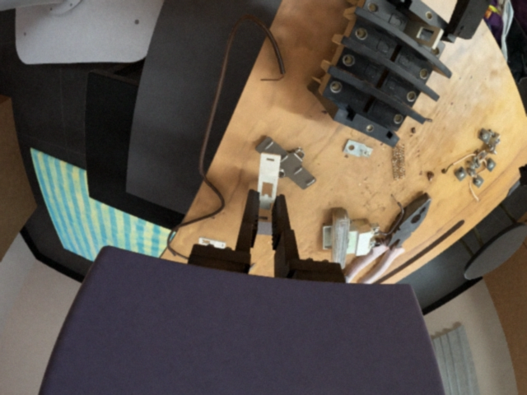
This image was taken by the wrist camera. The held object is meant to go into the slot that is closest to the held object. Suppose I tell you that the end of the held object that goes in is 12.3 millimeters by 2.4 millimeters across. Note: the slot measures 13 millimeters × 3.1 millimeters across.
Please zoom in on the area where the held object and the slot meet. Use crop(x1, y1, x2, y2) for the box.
crop(210, 140, 340, 270)
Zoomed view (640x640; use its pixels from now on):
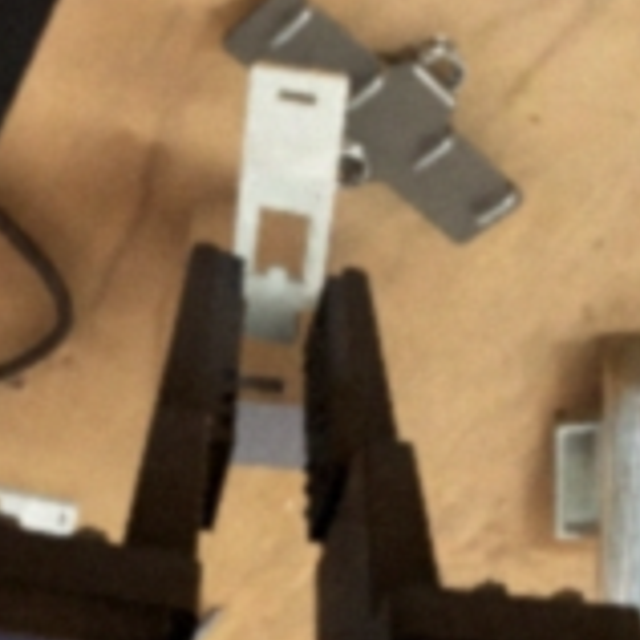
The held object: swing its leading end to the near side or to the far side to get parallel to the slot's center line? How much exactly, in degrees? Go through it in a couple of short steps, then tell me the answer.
If it were straight, the held object would be seen about 46° from end-on
It's seen about 60° from end-on
Its tail end leans 60 - 46 = 14° to the far side, so its leading end points to the near side
Answer: Far side, 14°
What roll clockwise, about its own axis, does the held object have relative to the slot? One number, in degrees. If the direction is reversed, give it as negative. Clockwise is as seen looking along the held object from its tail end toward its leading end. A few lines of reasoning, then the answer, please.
Across its leading end, its midline runs from (243, 333) to (296, 343)
Matched to the slot, that would run from (242, 335) to (297, 340)
So it's rolled about 12° clockwise
Answer: +12
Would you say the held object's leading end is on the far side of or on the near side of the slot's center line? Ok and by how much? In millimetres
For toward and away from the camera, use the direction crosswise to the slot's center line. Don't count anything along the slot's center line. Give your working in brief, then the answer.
Leading end at (270, 338), slot at (245, 382)
Gap along the axis ≈ 19.8 mm
Pushed straight in, it lands at (255, 429)
Its miss has a component of 45.1 px to the near side
Scale that way ≈ 4.75 px/mm
Offset = 45.1 / 4.75 = 9.5 mm
Answer: Near side, 9.5 mm
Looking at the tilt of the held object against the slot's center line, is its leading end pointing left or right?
Right
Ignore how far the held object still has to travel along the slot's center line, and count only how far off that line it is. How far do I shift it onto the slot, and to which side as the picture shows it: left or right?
2.7 mm to the left
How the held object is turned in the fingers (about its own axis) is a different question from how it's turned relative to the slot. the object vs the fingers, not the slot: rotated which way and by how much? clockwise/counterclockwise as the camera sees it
clockwise, 13°
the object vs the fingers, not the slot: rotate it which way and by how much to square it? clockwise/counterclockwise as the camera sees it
counterclockwise, 13°
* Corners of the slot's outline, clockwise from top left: (204, 371), (286, 379), (285, 393), (203, 385)
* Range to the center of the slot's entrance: 18.2 cm
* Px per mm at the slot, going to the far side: 4.6
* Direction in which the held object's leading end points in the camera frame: [-0.09, 0.88, 0.46]
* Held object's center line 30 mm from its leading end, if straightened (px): (297, 166)
